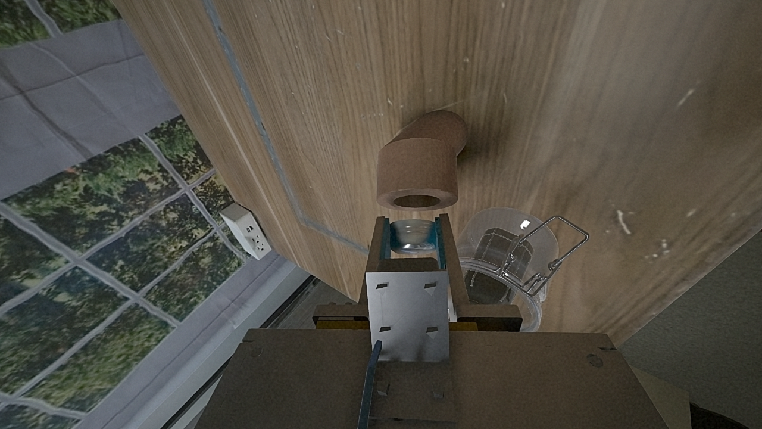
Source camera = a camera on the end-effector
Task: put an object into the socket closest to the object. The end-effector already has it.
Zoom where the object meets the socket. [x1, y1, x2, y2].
[360, 180, 460, 280]
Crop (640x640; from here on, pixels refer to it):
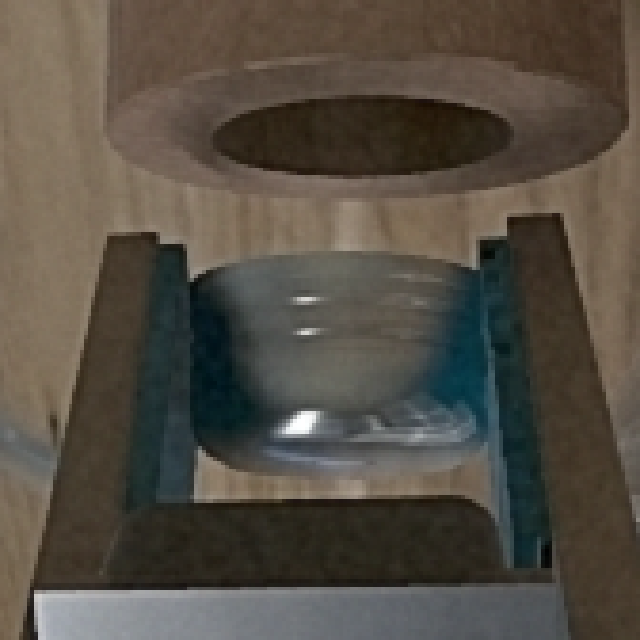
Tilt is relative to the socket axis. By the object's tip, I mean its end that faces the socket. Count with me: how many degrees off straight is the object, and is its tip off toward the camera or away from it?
2 degrees, away from the camera.
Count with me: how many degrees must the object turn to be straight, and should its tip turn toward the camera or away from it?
2 degrees, toward the camera.
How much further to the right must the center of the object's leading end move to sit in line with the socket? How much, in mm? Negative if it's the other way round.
3
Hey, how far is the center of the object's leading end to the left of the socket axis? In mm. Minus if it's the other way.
3
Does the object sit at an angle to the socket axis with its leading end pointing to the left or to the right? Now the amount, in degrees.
1° left
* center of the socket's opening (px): (361, 140)
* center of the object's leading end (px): (336, 287)
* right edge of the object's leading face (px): (487, 285)
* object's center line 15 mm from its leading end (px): (339, 419)
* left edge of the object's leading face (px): (189, 289)
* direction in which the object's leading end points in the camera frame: [0.01, -0.97, 0.26]
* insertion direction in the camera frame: [0.02, -0.97, 0.22]
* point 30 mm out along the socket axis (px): (364, 394)
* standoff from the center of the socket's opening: 18 mm
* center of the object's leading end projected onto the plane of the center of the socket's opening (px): (335, 132)
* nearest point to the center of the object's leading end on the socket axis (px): (363, 293)
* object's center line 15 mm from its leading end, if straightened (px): (338, 419)
